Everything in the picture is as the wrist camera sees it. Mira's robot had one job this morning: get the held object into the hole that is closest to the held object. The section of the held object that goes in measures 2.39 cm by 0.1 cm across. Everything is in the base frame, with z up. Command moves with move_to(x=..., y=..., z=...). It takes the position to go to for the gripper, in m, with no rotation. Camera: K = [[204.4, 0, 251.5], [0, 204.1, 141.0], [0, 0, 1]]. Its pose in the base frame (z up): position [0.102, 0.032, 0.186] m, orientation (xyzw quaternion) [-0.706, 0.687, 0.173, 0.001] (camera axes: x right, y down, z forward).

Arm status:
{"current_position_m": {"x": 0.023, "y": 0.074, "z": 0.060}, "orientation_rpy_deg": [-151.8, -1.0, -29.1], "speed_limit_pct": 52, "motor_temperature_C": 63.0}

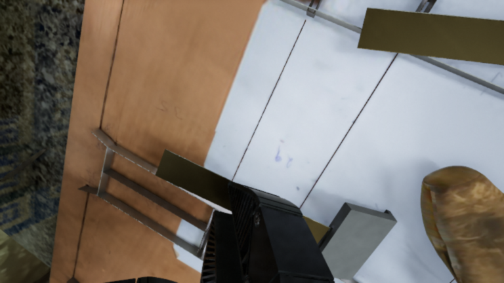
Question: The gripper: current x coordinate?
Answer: 0.023 m
